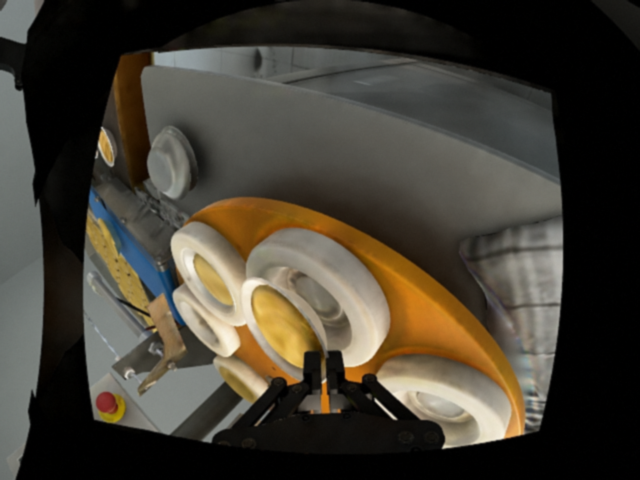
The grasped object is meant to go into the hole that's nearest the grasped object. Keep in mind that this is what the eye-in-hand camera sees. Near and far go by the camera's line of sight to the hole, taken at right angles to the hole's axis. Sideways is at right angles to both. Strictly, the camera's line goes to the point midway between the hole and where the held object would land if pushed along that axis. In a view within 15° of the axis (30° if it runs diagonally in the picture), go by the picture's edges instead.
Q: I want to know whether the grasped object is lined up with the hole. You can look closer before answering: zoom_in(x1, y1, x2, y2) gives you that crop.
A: zoom_in(230, 220, 410, 400)
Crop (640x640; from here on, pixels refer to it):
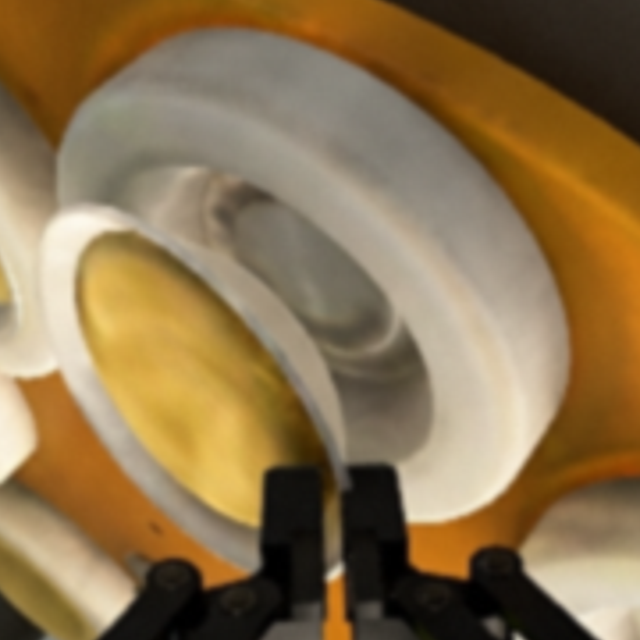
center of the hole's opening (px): (265, 329)
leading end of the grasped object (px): (239, 362)
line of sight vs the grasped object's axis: 61 degrees
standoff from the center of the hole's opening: 12.0 mm

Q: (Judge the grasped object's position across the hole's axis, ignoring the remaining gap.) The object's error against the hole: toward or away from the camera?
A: Toward

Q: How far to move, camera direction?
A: 6.6 mm away from the camera.
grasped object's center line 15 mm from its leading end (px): (175, 410)
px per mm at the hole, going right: 5.5
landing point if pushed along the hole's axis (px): (280, 318)
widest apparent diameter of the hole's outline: 388 px
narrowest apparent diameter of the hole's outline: 195 px
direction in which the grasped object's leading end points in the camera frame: [0.66, -0.39, 0.64]
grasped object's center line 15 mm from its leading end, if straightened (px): (183, 419)

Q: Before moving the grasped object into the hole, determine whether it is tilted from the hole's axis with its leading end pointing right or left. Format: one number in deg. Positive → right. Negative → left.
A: 8

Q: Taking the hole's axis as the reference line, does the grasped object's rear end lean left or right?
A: left
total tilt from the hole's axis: 8 degrees
